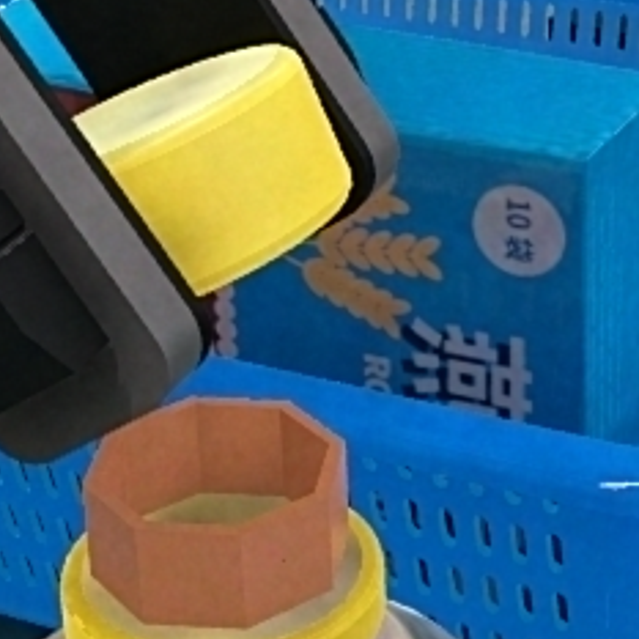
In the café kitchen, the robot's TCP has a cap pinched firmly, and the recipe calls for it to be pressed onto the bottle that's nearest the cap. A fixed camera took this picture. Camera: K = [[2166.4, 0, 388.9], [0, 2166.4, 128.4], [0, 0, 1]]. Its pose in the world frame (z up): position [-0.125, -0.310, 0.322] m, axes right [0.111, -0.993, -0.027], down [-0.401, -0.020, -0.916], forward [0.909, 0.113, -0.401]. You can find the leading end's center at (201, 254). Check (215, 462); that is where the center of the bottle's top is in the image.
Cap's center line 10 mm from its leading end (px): (153, 151)
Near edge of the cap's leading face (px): (191, 304)
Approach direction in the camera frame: [0.03, 0.92, 0.40]
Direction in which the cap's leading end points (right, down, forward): [0.39, 0.90, 0.21]
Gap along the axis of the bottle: 21.3 mm
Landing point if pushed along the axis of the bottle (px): (215, 465)

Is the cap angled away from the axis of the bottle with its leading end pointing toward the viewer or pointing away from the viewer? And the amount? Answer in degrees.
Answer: Toward, 12.7°

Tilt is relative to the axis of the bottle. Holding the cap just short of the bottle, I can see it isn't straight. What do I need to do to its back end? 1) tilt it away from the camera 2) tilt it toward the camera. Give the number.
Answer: 2

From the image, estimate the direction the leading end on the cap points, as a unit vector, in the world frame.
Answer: [-0.13, -0.38, -0.92]

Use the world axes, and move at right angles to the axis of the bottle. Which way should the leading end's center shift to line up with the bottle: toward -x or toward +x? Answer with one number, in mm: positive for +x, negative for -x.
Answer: 0.5

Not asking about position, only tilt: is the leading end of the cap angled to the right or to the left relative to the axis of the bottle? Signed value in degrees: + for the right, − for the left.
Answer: 20.0

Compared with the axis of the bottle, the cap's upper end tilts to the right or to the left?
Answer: Left

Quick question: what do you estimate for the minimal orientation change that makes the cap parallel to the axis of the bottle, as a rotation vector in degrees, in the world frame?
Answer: [22, -7, 0]
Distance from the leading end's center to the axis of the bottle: 0.5 mm
